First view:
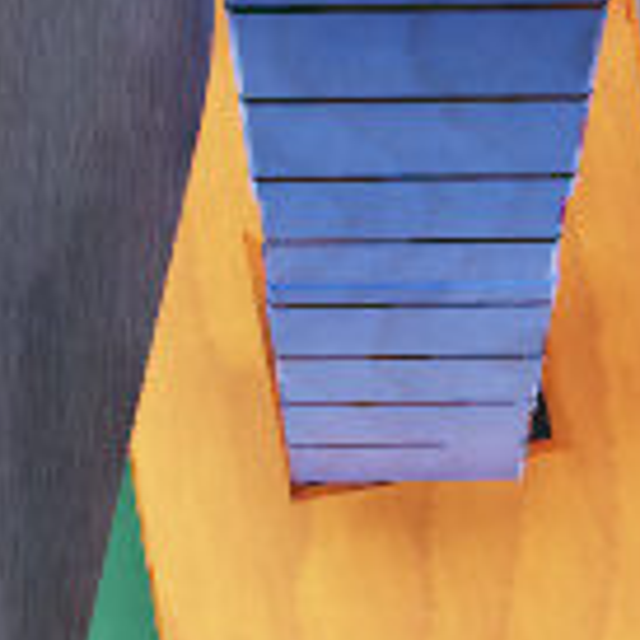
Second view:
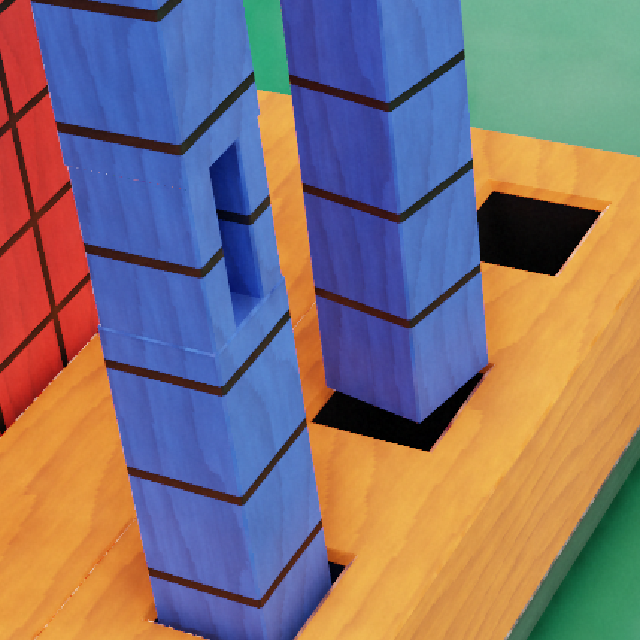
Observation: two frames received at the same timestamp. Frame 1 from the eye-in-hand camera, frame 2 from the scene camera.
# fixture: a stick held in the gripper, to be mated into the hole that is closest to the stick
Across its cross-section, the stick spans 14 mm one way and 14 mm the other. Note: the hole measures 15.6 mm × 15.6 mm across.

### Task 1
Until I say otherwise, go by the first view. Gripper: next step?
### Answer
Tilt the stick's back end 2° up in the image, pivoting on its leading end. Roll it 10° counterclockwise, as seen from its back end. Move the stick 2.1 mm up in the image. Then slide it straight in.
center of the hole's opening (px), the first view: (405, 336)
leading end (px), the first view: (405, 366)
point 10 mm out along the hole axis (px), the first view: (404, 298)
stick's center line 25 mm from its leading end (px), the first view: (407, 287)
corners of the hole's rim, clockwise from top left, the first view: (251, 234), (509, 184), (562, 441), (299, 493)
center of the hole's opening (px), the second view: (397, 391)
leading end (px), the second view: (407, 376)
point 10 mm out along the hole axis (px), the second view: (388, 323)
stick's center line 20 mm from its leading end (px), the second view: (393, 234)
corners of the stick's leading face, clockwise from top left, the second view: (324, 387), (395, 329), (490, 364), (419, 425)
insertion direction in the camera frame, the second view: [0.15, 0.83, 0.54]
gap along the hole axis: 0.9 mm
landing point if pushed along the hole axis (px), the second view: (407, 381)
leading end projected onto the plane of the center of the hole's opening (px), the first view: (406, 370)
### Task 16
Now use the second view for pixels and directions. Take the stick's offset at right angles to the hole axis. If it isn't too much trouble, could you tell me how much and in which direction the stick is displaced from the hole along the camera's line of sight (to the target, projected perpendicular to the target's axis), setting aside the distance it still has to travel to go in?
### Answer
1.6 mm away from the camera
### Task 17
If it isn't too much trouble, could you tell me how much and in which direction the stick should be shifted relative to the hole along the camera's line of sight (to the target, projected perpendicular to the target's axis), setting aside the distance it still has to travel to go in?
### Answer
1.6 mm toward the camera
